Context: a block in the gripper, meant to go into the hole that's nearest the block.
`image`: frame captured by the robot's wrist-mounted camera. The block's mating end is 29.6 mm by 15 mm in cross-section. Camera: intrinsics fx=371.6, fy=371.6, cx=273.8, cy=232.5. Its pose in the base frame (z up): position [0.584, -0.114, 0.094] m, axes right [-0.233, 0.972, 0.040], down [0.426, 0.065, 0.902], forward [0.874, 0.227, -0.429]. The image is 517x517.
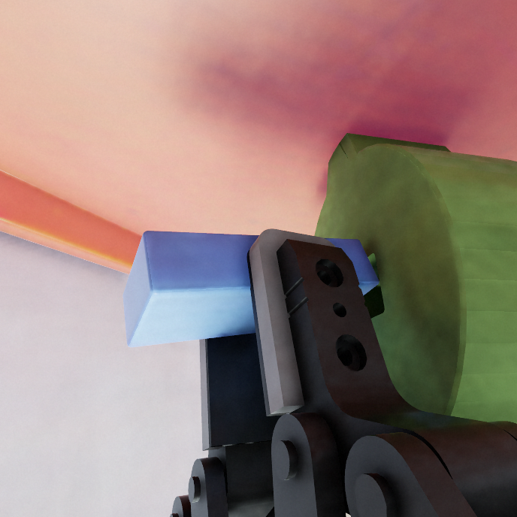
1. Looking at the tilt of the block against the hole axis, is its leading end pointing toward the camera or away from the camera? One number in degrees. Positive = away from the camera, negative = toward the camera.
18
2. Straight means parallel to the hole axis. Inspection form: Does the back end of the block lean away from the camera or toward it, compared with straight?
The back end leans 18° toward the camera.
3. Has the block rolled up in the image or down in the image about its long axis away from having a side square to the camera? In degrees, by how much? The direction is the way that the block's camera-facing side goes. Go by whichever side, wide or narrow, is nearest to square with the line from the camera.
up, 26°
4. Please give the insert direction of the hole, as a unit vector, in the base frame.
[0.00, 1.00, 0.00]
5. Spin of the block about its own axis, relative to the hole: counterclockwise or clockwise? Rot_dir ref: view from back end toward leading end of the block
counterclockwise
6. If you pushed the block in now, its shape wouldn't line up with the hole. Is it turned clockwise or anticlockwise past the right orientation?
It's turned anticlockwise past it.
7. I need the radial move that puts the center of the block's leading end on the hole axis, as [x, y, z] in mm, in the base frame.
[1.4, 0.0, 3.3]
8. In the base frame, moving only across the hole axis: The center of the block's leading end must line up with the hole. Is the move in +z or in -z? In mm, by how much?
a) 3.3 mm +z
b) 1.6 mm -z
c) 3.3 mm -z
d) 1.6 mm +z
a
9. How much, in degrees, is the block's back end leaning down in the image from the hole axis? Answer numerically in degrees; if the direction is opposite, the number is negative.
4
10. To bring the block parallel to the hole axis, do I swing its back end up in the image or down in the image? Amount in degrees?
up, 4°
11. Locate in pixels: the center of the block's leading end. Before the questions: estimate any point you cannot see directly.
(342, 284)
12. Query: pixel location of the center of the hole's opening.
(355, 296)
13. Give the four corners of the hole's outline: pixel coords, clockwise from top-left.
(333, 284), (375, 251), (385, 311), (338, 333)
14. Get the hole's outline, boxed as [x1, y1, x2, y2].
[333, 251, 385, 333]
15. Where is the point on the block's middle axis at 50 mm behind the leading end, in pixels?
(182, 291)
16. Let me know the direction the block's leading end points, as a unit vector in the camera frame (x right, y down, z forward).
[0.86, 0.04, 0.52]
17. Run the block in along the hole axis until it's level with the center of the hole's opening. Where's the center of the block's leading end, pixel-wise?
(355, 284)
